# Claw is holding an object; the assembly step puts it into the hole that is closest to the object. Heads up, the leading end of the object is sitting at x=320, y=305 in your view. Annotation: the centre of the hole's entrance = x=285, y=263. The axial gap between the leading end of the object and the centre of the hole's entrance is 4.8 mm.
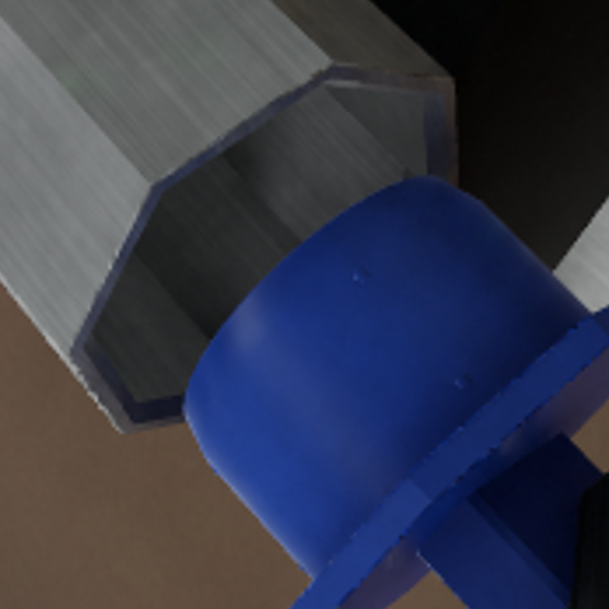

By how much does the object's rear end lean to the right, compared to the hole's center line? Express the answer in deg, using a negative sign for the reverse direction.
0.7
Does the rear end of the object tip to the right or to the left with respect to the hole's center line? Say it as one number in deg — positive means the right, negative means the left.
0.7
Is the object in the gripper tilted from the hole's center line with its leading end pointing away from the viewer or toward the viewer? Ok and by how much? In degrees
9.2 degrees toward
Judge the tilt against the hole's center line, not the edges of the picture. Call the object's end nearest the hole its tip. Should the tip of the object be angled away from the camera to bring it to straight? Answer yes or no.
yes
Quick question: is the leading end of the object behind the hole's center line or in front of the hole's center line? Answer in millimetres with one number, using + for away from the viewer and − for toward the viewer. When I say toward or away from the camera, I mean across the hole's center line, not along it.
6.0
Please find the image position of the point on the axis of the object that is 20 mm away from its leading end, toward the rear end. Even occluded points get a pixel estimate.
x=423, y=414
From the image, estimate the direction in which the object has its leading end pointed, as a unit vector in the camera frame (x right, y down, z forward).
[-0.68, -0.71, 0.19]
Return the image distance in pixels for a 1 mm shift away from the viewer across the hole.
3.8
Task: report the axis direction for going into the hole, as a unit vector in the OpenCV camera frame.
[-0.64, -0.69, 0.34]
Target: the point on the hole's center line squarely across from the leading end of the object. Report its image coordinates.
x=307, y=288
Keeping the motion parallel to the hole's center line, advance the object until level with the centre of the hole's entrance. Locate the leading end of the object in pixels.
x=298, y=281
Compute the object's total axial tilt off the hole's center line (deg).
9.2
